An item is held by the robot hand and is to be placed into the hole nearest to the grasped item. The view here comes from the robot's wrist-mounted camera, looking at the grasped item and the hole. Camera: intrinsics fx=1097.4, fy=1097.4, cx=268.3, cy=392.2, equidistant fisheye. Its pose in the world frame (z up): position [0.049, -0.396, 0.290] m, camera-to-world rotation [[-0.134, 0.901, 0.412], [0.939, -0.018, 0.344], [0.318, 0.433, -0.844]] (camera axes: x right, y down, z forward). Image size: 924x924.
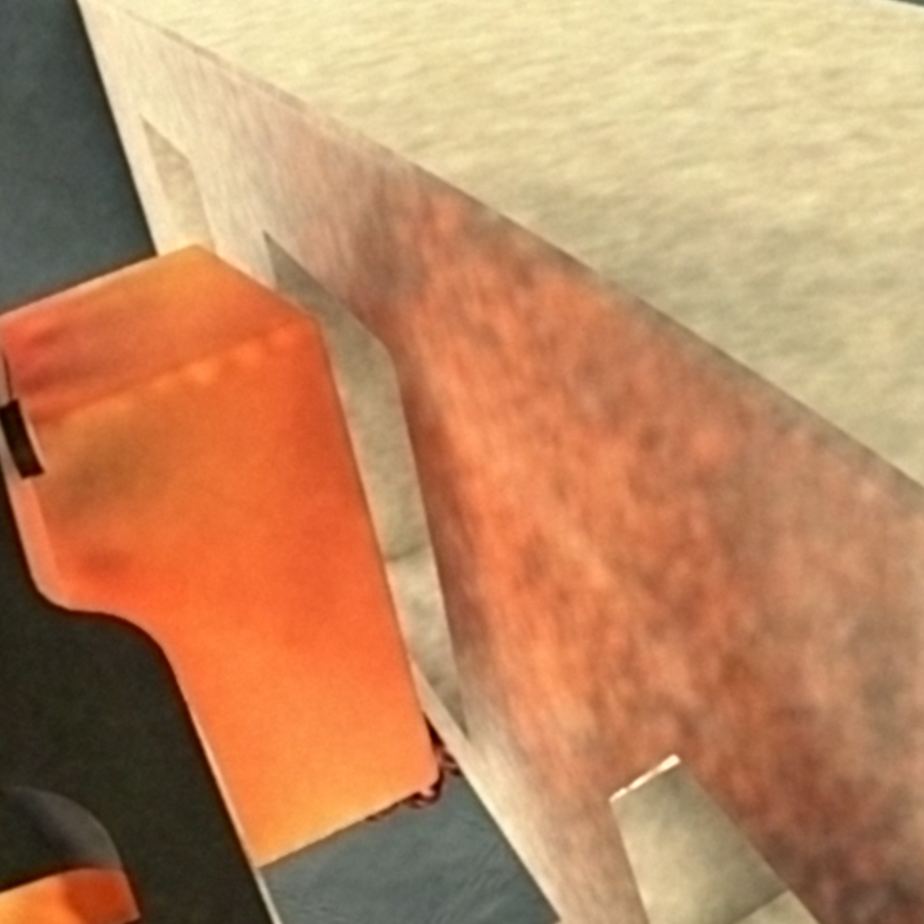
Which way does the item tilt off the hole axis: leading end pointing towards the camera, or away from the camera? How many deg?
5° away

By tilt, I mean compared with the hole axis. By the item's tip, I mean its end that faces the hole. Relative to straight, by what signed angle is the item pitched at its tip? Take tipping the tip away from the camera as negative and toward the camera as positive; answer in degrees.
-5°

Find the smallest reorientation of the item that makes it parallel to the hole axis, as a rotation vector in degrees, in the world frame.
[4, 2, 2]

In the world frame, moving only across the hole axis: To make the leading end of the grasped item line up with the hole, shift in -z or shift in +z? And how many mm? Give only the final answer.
12 mm -z

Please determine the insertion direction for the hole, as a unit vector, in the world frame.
[-0.39, 0.92, 0.00]

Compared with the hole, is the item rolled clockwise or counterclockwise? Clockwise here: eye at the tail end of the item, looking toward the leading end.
Counterclockwise

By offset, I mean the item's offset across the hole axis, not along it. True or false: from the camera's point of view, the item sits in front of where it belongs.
True

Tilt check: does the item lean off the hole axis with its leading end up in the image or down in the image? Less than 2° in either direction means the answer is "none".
none

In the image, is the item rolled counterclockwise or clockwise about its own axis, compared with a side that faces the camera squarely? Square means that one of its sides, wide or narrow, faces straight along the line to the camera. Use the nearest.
Clockwise

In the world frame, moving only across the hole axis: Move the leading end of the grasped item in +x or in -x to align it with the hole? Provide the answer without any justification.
+x

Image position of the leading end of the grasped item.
(323, 507)

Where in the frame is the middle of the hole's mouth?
(369, 491)

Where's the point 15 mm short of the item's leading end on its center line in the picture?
(201, 561)

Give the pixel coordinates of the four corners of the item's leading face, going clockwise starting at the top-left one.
(199, 238), (328, 310), (448, 779), (319, 628)

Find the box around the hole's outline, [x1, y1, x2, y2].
[261, 227, 471, 746]

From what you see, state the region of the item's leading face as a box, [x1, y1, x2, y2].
[199, 238, 448, 779]

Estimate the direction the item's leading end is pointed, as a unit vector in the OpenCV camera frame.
[0.90, -0.38, 0.24]

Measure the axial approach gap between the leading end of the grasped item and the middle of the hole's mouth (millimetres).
9

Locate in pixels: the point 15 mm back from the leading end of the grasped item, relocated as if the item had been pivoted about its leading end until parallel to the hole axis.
(199, 558)

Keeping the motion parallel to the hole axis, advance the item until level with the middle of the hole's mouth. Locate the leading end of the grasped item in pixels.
(393, 477)
